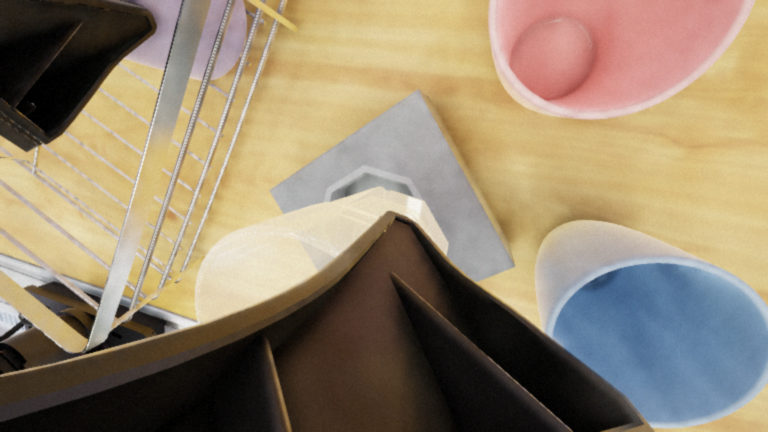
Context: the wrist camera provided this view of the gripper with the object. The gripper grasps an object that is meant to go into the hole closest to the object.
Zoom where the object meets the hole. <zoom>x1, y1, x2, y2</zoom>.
<zoom>290, 50, 620, 380</zoom>
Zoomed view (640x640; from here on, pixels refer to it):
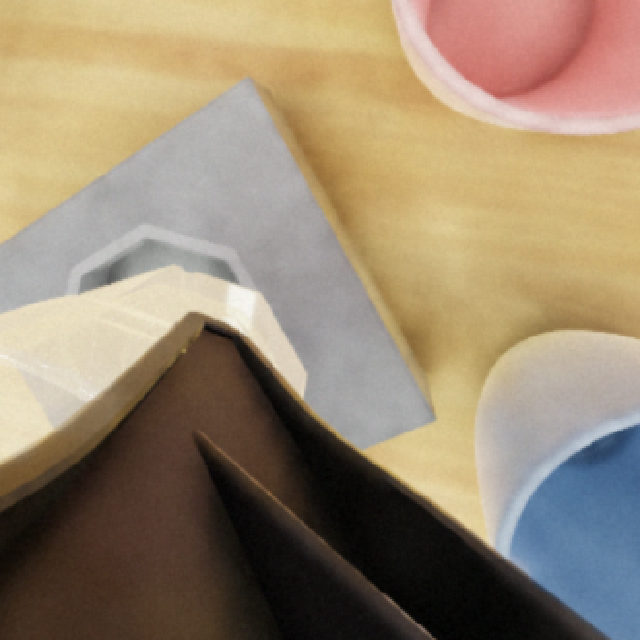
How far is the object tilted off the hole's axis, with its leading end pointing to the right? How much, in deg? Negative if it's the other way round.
+5
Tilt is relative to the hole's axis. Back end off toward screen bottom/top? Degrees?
Toward screen bottom, 4°
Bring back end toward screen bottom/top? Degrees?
Toward screen top, 4°
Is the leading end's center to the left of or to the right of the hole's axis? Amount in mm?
20 mm right
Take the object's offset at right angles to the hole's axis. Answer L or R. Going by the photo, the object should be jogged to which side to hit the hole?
L
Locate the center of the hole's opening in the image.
(162, 343)
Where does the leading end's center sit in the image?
(192, 376)
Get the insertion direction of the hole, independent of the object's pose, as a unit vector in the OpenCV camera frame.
[0.28, -0.24, 0.93]
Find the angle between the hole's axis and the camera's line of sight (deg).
24
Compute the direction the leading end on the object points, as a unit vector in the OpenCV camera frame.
[0.35, -0.30, 0.89]
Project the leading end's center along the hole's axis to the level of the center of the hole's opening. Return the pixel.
(218, 344)
